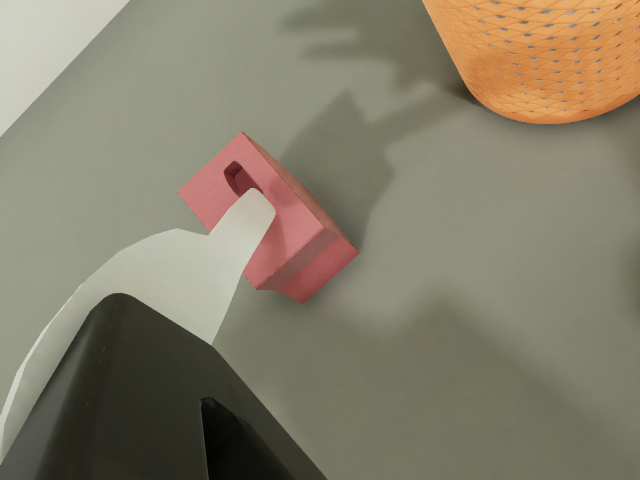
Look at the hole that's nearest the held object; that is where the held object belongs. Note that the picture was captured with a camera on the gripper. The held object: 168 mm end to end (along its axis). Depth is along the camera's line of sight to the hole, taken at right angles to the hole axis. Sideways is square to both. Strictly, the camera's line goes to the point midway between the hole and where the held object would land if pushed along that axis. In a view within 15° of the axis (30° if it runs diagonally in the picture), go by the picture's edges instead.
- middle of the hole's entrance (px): [241, 183]
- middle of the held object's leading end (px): [263, 200]
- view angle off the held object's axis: 8°
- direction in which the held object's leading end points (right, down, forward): [-0.01, -0.18, 0.98]
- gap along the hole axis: 6.2 mm
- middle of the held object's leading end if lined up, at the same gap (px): [235, 180]
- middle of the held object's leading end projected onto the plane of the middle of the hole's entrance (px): [268, 203]
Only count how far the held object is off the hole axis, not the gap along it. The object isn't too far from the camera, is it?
No, it isn't.
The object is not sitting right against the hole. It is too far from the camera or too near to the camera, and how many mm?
Too near to the camera, by 11.9 mm.
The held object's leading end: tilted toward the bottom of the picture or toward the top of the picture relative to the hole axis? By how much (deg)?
up, 8°
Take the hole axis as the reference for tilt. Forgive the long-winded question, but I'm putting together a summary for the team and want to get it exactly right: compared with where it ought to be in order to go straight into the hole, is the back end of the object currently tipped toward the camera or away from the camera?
Toward
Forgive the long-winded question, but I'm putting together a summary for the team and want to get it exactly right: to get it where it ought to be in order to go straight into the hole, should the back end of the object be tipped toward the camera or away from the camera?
Away
